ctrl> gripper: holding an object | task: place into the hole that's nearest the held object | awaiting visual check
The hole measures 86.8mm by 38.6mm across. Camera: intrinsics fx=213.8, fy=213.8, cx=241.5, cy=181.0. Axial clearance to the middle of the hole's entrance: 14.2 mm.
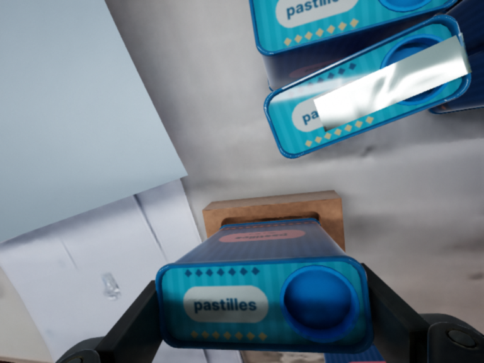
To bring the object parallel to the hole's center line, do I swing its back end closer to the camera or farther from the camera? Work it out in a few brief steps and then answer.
Leading end at [269, 242]
50 mm back along its center line: [263, 264]
If it were straight, that would be at [263, 282]
The difference has a component of 16.3 px closer to the camera
At about 1.52 px/mm, that's 16.3 / 1.52 = 10.7 mm
Its back end leans asin(10.7 / 50) = 12° that way, so its leading end points farther from the camera
=> Farther
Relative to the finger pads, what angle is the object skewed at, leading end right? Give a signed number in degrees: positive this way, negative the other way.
7
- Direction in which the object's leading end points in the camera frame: [0.19, 0.02, 0.98]
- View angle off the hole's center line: 26°
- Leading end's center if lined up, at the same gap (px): [269, 243]
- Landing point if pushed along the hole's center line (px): [270, 234]
